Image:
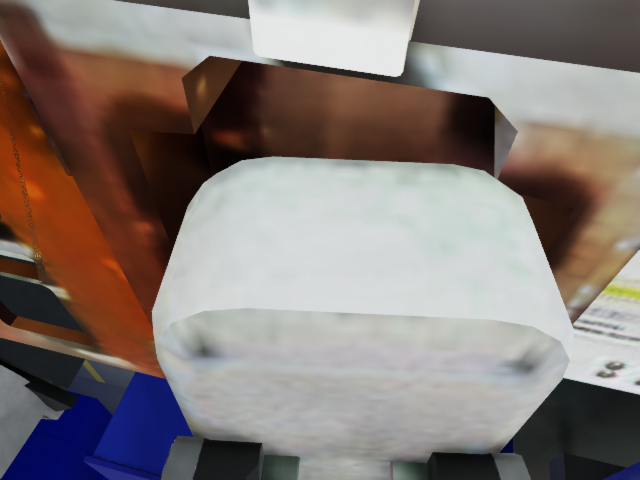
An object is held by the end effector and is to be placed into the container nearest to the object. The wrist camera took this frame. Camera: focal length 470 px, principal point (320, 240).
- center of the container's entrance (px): (334, 236)
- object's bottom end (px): (346, 300)
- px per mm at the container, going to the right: 4.2
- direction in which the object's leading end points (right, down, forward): [0.04, -0.73, 0.68]
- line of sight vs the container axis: 51 deg
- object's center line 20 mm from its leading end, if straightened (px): (325, 389)
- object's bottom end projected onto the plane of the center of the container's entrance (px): (361, 239)
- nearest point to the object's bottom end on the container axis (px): (317, 296)
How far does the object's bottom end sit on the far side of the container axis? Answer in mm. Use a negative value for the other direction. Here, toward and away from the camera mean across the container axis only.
-1
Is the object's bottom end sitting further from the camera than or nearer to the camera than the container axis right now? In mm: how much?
nearer, 1 mm
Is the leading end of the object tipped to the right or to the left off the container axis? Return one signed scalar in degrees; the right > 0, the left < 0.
-11
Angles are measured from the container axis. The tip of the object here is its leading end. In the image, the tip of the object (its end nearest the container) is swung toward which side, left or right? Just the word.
left
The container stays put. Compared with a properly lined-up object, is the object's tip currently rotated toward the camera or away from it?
The tip is rotated 5° away from the camera.
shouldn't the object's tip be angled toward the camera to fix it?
yes
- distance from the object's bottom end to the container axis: 7 mm
